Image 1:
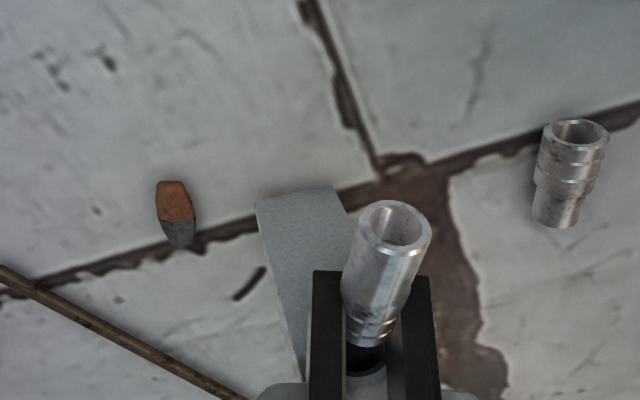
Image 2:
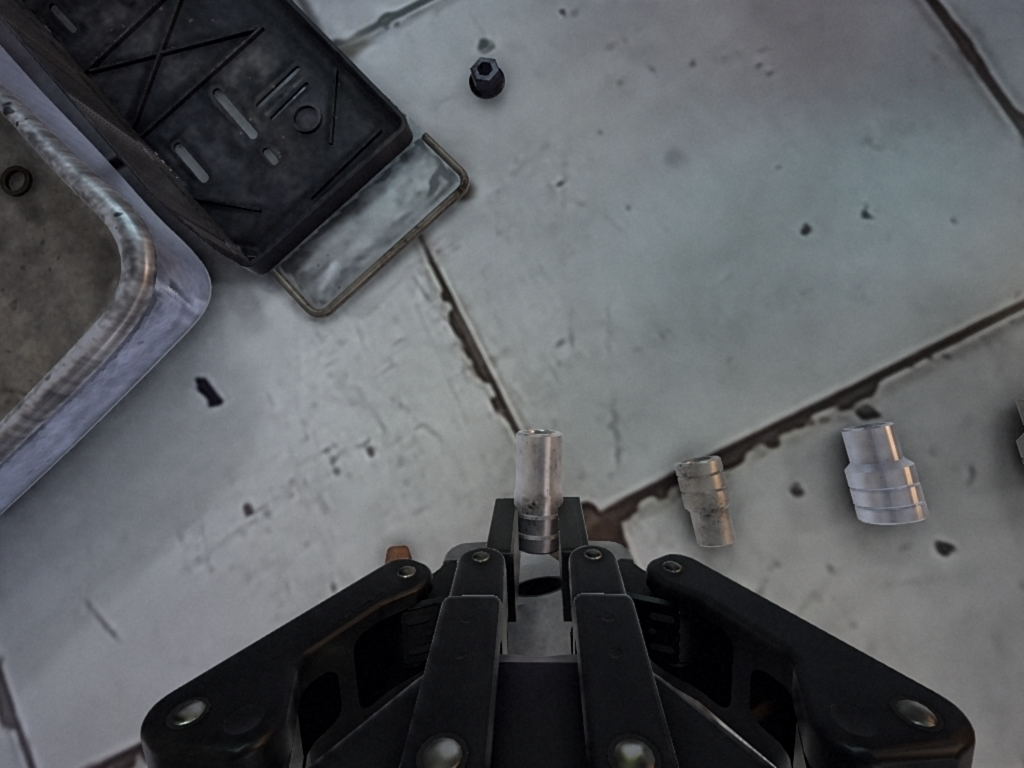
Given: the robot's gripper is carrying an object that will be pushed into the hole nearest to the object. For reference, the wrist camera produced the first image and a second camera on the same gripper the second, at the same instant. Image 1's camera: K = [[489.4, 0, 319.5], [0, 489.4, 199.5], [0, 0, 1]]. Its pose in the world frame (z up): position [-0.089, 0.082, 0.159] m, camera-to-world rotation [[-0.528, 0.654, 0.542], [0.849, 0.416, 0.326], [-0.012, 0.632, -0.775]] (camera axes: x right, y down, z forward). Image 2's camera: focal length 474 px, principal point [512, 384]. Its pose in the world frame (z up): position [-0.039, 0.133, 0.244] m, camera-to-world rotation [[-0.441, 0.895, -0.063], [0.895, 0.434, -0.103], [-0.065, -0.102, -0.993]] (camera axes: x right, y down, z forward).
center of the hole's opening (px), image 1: [356, 344]
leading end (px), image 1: [362, 319]
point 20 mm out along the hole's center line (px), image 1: [354, 299]
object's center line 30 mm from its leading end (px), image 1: [386, 251]
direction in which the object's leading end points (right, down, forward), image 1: [-0.11, 0.68, 0.72]
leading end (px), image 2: [538, 546]
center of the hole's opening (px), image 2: [538, 586]
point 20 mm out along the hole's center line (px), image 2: [528, 526]
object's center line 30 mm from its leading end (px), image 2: [539, 458]
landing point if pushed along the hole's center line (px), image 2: [544, 586]
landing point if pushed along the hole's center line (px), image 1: [363, 348]

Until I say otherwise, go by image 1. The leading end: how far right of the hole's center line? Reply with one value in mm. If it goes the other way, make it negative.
+2

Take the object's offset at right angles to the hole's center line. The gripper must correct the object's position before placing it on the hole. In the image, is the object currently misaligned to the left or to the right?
To the right

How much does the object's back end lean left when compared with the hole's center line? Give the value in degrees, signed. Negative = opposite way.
-10.8

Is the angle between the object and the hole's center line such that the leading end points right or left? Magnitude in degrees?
left, 10.8°

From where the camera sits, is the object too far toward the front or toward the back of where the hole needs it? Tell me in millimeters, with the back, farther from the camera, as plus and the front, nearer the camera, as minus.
-1 mm

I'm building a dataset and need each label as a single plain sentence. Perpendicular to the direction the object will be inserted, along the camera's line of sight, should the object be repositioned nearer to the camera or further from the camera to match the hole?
It should be repositioned further from the camera.

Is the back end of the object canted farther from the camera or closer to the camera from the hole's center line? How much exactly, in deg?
closer, 7.1°

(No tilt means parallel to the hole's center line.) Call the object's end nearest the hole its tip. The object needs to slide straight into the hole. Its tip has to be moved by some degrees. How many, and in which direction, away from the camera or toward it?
7.1 degrees, toward the camera.

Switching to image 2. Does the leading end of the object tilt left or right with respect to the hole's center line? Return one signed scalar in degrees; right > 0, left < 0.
-10.2

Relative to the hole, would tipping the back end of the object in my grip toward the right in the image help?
No
